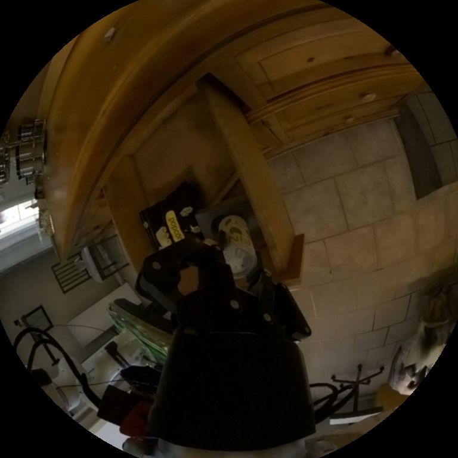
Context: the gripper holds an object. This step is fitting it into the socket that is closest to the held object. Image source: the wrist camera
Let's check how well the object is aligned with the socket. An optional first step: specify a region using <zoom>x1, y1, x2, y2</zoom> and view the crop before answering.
<zoom>180, 170, 300, 290</zoom>
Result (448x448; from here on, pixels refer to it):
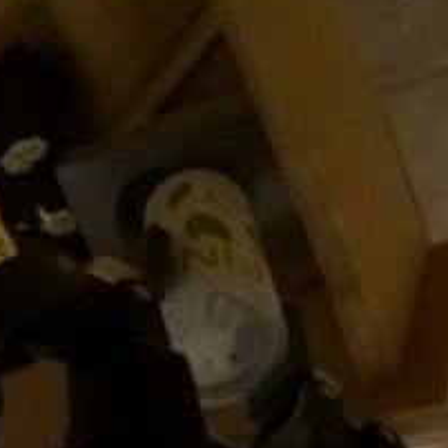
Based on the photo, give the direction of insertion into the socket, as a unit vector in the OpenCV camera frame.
[0.08, -0.43, 0.90]
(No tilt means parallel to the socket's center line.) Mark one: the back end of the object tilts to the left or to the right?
right
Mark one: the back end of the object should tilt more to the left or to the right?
left
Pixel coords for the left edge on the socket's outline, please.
(114, 208)
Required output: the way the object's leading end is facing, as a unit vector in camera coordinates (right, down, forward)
[-0.02, -0.38, 0.93]
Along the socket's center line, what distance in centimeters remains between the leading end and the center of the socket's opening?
0.96 cm
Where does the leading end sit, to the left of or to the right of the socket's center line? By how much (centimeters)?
1.13 cm right
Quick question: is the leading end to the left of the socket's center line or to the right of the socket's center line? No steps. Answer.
Right
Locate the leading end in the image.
(197, 217)
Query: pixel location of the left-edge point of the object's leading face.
(146, 209)
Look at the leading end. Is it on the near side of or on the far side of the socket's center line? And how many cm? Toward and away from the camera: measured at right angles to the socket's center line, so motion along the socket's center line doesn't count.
0.74 cm to the near side
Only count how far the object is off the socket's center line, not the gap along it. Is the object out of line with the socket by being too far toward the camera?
Yes
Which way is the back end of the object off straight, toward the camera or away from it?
Toward the camera, by 5°.
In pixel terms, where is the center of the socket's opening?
(168, 218)
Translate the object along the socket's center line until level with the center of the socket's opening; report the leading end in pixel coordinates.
(198, 206)
